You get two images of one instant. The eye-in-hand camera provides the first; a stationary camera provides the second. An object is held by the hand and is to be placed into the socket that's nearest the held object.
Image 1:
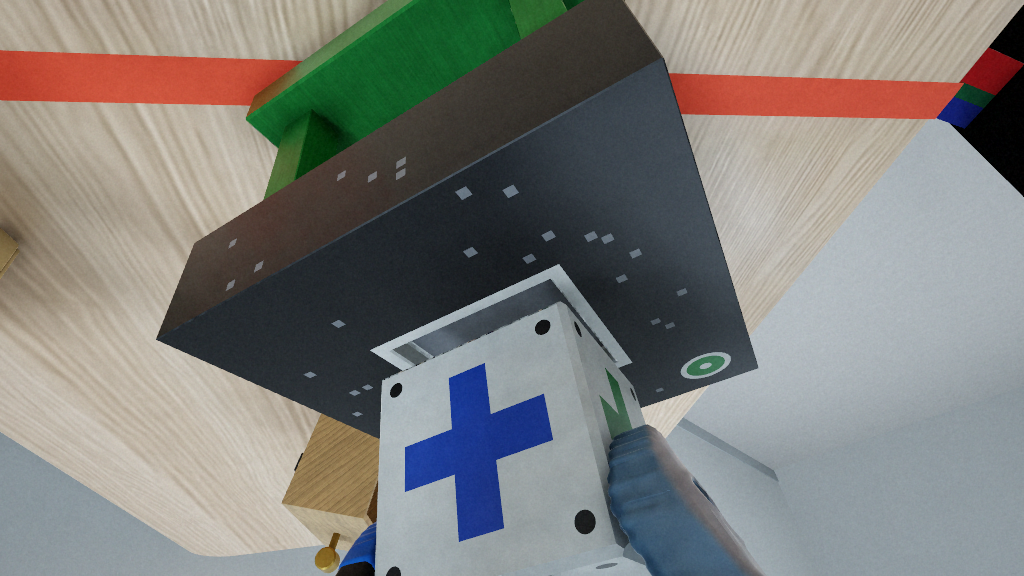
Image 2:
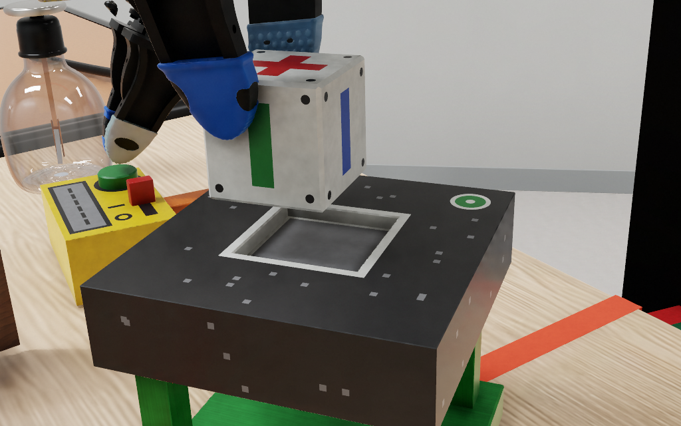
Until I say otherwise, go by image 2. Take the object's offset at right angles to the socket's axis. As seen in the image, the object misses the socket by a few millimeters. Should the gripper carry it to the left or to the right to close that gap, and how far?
To the right, 10 mm
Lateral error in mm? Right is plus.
-10 mm
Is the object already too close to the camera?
No
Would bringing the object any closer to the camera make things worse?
No
